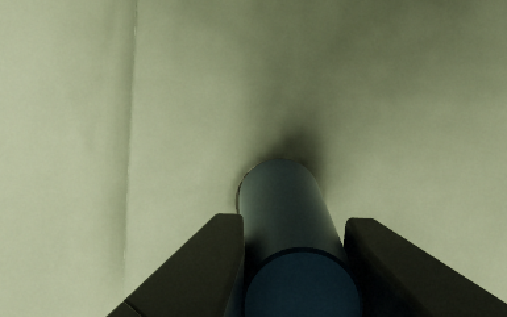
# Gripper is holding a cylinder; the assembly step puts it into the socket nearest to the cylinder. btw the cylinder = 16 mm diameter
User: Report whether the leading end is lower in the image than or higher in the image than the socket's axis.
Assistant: Higher
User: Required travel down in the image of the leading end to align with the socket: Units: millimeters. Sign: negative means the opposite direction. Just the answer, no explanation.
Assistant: 2.0
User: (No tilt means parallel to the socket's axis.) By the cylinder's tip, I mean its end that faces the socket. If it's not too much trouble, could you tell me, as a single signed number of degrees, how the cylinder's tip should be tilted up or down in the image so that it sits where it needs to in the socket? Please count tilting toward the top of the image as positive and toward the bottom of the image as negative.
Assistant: -6°
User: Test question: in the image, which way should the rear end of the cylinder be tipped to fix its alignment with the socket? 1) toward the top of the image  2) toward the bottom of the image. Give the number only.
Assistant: 1
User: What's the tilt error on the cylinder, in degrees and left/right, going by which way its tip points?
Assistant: 2° left
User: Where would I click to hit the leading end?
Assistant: (279, 197)
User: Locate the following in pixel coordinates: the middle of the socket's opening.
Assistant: (277, 202)
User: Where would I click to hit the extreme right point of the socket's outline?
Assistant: (320, 202)
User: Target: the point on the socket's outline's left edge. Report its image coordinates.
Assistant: (235, 201)
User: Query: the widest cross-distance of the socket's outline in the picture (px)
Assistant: 85
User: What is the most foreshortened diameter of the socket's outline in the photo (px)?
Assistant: 83
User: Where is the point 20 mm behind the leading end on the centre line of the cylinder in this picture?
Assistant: (286, 231)
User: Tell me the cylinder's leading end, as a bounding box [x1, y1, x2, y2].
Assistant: [239, 157, 319, 235]
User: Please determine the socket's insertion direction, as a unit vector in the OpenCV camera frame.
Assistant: [0.04, 0.02, 1.00]
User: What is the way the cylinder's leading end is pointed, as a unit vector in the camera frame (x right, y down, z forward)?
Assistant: [0.00, -0.09, 1.00]
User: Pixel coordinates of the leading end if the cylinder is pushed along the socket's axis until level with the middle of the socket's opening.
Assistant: (278, 192)
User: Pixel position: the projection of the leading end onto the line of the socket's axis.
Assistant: (278, 207)
